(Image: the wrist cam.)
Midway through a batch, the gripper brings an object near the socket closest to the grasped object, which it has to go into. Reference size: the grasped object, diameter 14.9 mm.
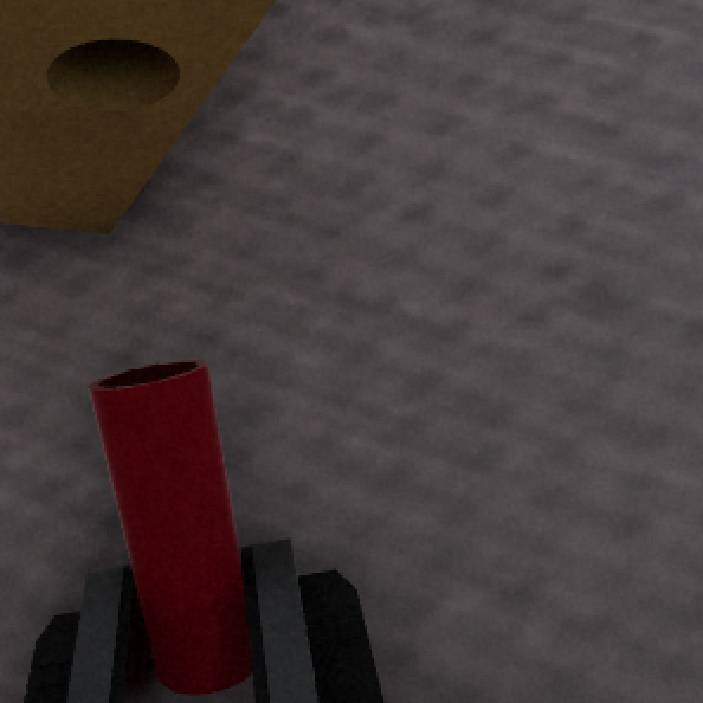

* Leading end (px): (148, 374)
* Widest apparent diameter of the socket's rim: 133 px
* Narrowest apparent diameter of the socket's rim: 72 px
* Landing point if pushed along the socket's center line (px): (137, 104)
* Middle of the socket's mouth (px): (113, 77)
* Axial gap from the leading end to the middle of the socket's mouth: 37 mm
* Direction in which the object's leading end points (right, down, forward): [-0.20, -0.96, -0.21]

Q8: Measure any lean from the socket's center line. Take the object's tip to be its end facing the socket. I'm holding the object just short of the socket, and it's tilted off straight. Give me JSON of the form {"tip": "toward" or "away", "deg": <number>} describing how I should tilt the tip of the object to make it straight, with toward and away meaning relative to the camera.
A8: {"tip": "away", "deg": 26}

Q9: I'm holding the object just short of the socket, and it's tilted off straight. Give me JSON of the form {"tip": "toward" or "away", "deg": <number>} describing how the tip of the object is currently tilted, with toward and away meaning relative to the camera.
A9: {"tip": "toward", "deg": 26}

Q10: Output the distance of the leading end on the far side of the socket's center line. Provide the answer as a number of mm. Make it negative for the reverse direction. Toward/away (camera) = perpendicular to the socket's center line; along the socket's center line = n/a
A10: 7

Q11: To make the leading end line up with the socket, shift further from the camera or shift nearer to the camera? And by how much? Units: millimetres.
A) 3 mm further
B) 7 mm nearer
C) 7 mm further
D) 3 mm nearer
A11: B

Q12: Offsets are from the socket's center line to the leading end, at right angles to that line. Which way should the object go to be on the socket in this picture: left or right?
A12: left

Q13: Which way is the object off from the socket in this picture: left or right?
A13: right

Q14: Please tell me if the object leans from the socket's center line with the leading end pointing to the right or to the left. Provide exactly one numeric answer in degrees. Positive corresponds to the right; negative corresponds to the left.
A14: -9

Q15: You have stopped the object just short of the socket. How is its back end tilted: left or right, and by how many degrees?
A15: Right, 9°
